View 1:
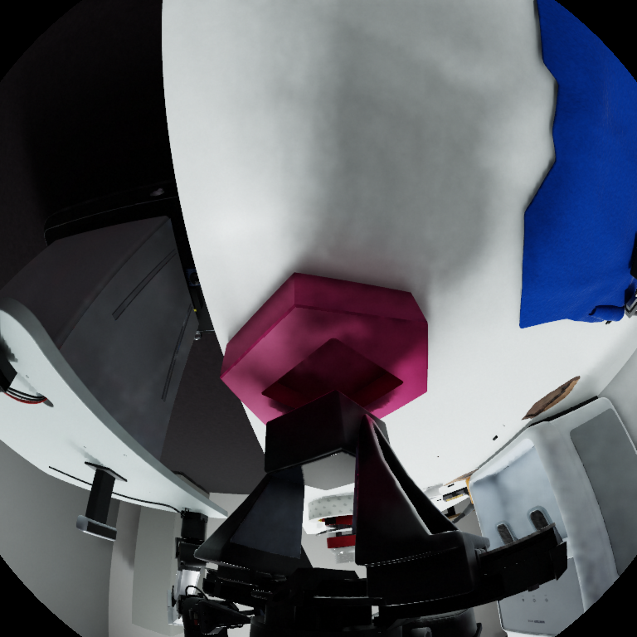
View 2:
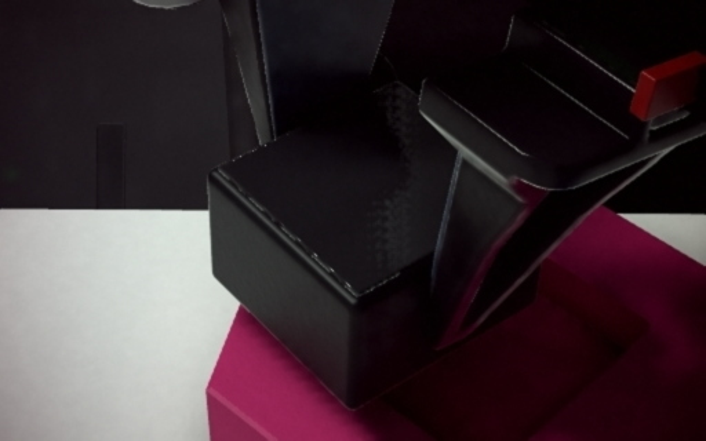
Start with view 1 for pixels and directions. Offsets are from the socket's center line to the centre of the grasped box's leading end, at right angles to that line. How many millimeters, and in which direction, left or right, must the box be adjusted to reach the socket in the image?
5 mm, right

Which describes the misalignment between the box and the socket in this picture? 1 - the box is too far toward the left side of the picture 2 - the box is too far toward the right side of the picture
1

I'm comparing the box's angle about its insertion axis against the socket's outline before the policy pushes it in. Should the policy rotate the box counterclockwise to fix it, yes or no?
Yes.

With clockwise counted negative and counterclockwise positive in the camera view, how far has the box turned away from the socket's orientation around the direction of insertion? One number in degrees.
-7.9°

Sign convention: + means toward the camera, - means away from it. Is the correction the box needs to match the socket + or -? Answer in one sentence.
The correction is +.
